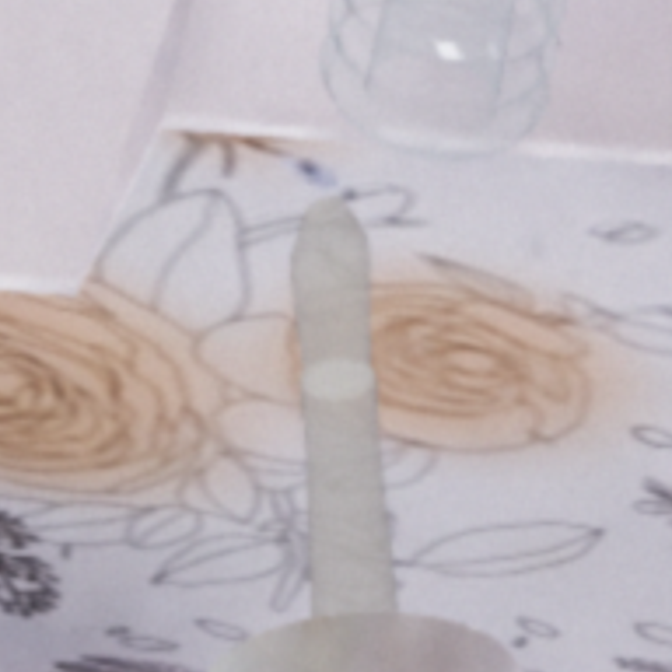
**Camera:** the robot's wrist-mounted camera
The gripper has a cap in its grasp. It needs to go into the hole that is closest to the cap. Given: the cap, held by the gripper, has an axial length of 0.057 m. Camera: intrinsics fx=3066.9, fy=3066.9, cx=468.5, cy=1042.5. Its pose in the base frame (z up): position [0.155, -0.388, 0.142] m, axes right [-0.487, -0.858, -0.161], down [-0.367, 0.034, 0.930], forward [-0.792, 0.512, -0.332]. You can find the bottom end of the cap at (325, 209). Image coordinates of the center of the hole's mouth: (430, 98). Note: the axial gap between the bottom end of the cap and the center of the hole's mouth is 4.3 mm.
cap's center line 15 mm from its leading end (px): (344, 468)
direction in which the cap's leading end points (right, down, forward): [-0.08, -0.93, 0.35]
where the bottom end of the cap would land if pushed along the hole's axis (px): (340, 137)

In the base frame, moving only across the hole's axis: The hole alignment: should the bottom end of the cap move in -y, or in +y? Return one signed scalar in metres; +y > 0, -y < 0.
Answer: -0.0061

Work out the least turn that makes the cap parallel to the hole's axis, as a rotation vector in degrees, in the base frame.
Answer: [-12, 6, 0]

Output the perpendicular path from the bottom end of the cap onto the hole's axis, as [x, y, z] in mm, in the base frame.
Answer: [1.3, -6.1, 0.0]

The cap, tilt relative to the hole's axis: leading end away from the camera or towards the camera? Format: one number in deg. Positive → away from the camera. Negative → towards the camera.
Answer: 3

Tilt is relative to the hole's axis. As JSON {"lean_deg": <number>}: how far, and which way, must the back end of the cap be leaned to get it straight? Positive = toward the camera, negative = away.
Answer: {"lean_deg": -3}

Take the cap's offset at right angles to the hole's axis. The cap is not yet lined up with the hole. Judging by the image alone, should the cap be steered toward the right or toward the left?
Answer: Toward the right

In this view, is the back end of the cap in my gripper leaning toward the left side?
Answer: No

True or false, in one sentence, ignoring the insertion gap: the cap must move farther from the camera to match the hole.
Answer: False, it must not move farther from the camera.
